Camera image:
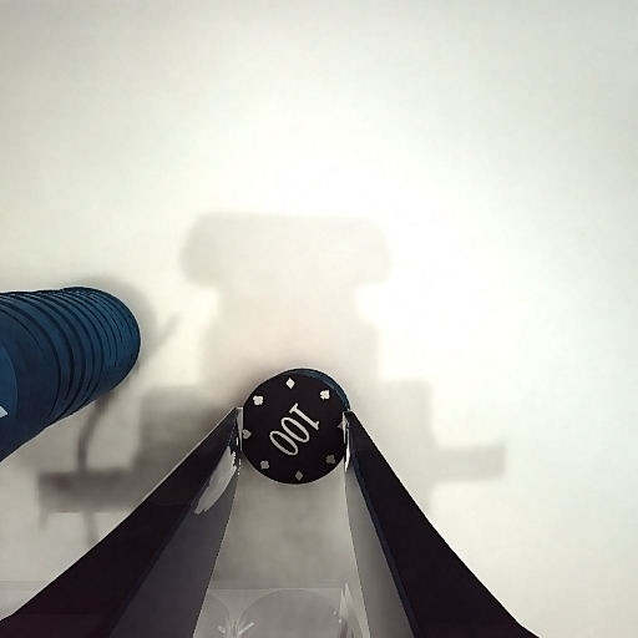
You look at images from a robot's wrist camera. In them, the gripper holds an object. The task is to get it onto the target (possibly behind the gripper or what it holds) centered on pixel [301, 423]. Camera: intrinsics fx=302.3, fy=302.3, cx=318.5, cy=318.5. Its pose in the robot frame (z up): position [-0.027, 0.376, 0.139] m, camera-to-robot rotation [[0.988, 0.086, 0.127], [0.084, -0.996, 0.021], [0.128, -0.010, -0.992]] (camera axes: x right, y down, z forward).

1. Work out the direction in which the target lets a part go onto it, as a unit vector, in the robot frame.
[0.00, 0.00, -1.00]
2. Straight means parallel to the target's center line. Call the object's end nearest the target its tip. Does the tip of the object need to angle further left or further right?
Further left
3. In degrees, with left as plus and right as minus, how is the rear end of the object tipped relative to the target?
+7.9°
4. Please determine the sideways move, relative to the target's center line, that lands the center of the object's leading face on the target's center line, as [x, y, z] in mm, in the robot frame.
[2.5, -0.8, 0.0]
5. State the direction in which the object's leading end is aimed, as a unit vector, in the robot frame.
[0.12, 0.08, -0.99]
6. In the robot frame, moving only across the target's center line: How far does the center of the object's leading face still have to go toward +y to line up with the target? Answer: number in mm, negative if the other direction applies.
-0.8
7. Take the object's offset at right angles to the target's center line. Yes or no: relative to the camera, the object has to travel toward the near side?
No
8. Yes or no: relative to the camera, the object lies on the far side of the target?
No
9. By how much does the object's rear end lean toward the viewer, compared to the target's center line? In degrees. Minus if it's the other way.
-2.9
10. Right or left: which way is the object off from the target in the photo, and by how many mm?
Left, 2.2 mm
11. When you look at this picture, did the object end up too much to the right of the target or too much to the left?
left
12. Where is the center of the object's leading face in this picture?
[295, 426]
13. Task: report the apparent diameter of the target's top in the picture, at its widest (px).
107 px
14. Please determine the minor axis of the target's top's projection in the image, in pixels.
101 px
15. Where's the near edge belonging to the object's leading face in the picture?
[285, 373]
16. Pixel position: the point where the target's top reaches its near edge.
[291, 371]
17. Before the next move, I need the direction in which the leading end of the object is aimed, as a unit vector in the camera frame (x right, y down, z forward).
[0.00, -0.06, 1.00]
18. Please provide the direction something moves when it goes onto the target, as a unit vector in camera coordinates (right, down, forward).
[-0.13, 0.01, 0.99]
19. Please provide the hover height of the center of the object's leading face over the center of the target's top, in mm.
5.7 mm
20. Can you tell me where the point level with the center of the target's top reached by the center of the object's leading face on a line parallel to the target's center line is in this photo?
[294, 421]
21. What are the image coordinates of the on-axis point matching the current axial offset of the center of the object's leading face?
[302, 428]
